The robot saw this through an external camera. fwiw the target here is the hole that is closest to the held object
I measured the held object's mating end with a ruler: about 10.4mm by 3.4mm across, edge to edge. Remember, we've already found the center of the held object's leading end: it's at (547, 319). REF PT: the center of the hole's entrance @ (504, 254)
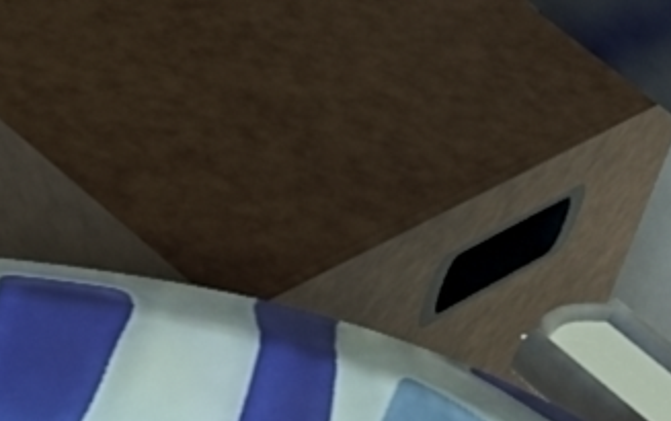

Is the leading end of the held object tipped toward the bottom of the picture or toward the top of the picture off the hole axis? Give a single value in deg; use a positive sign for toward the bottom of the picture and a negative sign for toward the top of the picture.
0

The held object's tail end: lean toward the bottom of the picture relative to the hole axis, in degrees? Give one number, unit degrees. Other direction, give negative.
0

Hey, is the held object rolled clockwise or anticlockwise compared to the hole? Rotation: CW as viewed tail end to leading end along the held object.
clockwise

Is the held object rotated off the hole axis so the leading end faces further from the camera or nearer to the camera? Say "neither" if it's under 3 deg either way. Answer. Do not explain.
neither

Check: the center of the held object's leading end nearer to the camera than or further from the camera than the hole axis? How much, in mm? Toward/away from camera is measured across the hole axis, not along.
nearer, 7.3 mm

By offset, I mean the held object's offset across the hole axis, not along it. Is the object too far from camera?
No
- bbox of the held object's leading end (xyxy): [487, 282, 605, 358]
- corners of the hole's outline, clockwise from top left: (450, 258), (576, 191), (554, 250), (429, 318)
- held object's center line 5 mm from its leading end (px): (610, 371)
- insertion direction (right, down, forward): [-0.76, -0.60, 0.26]
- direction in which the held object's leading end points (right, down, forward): [-0.75, -0.60, 0.27]

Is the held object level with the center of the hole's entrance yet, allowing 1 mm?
no
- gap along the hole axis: 7.7 mm
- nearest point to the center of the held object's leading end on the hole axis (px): (595, 327)
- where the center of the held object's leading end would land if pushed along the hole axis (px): (453, 242)
